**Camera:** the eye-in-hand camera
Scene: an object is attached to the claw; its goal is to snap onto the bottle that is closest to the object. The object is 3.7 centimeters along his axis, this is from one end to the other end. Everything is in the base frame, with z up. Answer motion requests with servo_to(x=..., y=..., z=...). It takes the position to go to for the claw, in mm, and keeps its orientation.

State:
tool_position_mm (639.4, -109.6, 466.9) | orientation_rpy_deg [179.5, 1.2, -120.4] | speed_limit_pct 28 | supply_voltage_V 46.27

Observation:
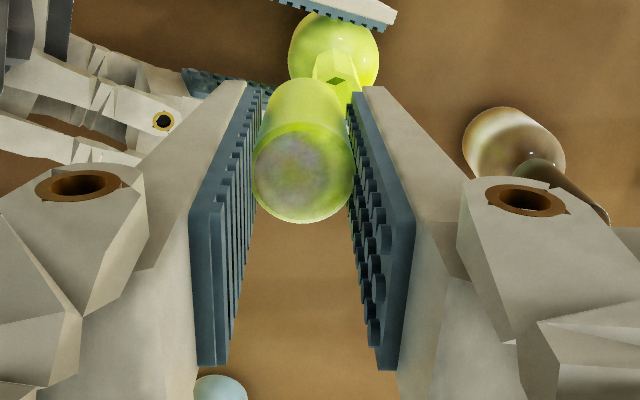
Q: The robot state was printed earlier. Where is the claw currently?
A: (639.4, -109.6, 466.9)
